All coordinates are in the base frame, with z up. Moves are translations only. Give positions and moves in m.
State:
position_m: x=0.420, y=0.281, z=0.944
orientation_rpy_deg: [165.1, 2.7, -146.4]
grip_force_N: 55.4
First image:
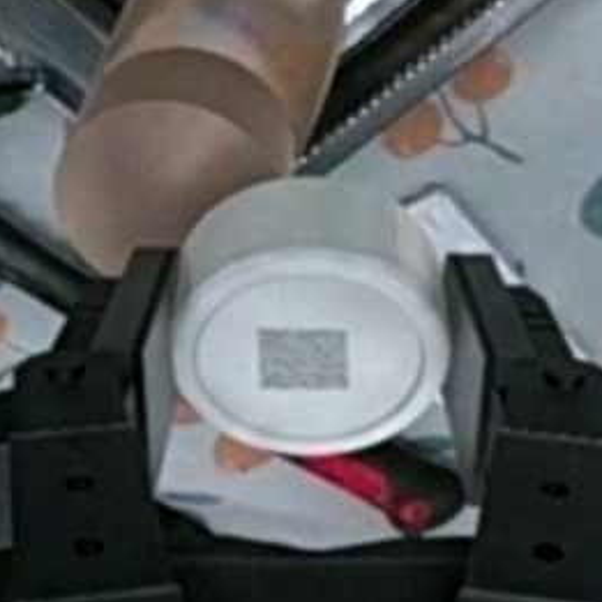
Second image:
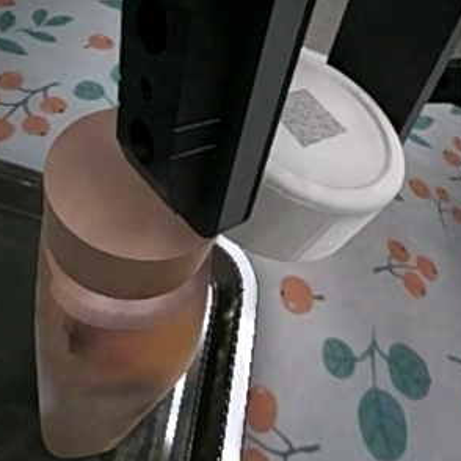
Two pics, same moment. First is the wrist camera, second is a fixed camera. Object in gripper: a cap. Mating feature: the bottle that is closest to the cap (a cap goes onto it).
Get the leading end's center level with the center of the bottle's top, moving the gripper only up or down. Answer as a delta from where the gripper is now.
x=0.000, y=0.000, z=-0.004

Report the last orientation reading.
[165.1, 2.7, -146.4]

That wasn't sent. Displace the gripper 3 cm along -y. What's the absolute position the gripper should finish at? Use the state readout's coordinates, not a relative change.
x=0.420, y=0.251, z=0.944
